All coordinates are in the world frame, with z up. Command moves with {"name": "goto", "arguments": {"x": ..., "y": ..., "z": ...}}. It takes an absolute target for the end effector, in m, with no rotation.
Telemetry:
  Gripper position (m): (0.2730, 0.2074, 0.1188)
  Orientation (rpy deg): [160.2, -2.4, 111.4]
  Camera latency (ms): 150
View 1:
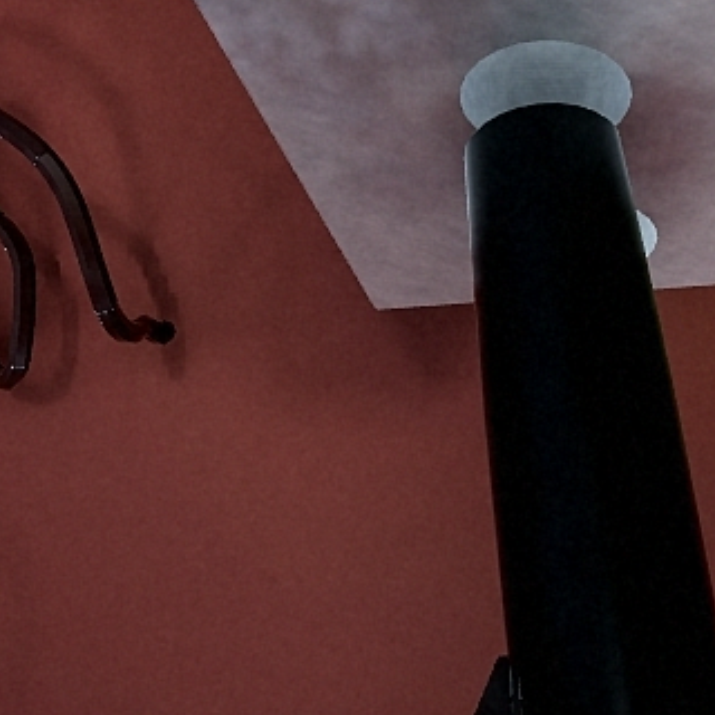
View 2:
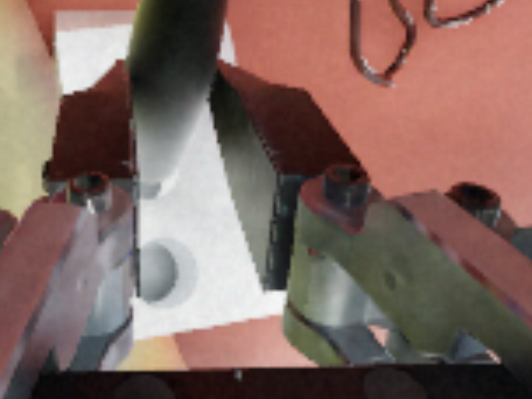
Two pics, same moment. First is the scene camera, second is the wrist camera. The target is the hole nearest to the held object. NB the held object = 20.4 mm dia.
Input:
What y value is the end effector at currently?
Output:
0.2074 m
